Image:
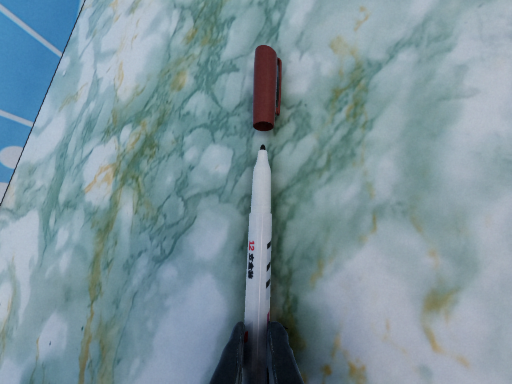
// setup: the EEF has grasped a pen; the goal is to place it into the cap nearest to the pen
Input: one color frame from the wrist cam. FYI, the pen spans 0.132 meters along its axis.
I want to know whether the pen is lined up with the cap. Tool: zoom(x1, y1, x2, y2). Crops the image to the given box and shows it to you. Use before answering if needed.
zoom(190, 100, 310, 220)
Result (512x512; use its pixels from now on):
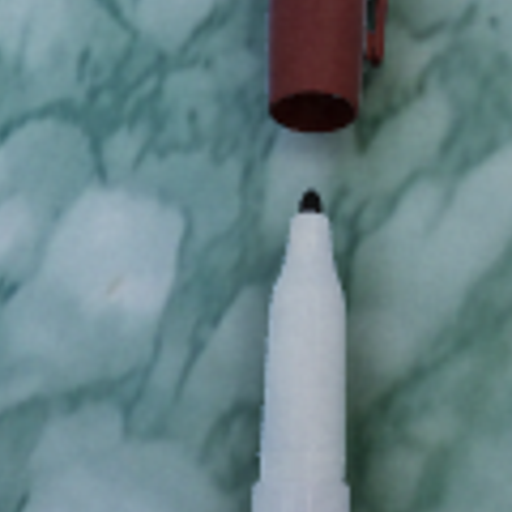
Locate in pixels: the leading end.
(311,189)
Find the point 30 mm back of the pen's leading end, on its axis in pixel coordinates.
(302,458)
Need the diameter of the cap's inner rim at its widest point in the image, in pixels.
81 px
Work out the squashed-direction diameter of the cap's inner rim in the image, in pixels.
38 px
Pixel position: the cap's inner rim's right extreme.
(354,114)
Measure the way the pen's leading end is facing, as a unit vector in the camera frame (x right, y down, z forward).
[0.04, -0.98, 0.18]
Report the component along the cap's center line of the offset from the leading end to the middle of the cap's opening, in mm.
10.2 mm
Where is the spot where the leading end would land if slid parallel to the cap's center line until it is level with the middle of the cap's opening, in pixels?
(314,104)
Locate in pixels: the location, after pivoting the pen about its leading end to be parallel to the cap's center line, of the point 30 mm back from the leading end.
(301,458)
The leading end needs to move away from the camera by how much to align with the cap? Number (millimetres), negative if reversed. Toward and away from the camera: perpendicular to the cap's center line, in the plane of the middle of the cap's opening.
2.1
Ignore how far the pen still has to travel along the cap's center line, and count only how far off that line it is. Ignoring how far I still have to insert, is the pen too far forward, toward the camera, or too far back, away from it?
It's too far forward.
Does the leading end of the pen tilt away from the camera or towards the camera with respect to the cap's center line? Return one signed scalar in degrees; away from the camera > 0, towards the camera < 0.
0
